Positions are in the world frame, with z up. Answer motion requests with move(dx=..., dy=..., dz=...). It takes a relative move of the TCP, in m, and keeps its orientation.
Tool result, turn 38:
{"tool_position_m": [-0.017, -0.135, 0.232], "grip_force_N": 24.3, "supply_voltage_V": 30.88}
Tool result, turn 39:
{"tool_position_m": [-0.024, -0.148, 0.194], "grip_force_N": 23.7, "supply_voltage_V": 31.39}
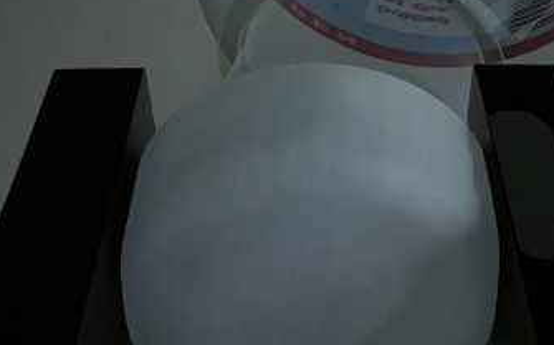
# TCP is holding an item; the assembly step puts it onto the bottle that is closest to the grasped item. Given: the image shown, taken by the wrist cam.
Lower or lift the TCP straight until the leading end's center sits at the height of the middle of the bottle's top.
move(dx=0.000, dy=0.000, dz=-0.006)
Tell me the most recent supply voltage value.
31.39 V
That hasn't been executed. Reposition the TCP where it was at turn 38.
move(dx=0.007, dy=0.013, dz=0.038)
